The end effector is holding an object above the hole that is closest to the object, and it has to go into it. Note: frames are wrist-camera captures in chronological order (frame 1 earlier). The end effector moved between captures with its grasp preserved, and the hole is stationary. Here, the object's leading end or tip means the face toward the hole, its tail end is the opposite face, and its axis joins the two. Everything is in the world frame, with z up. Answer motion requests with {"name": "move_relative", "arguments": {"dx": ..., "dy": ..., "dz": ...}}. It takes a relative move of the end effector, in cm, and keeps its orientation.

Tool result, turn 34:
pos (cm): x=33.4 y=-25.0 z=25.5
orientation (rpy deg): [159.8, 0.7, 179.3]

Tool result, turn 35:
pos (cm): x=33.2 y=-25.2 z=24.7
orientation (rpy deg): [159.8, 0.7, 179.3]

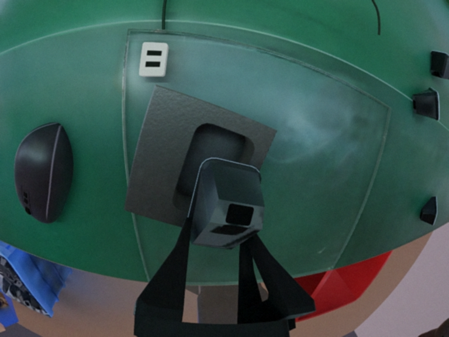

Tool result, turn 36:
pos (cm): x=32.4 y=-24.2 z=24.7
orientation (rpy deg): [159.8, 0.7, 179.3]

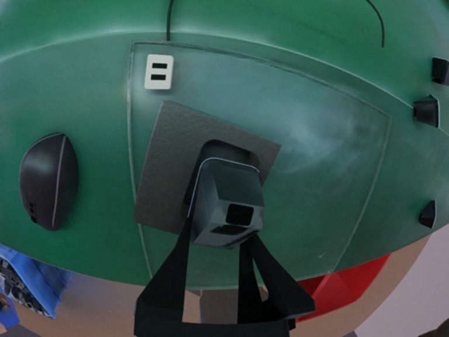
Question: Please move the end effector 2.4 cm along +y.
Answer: {"name": "move_relative", "arguments": {"dx": 0.0, "dy": 2.4, "dz": 0.0}}
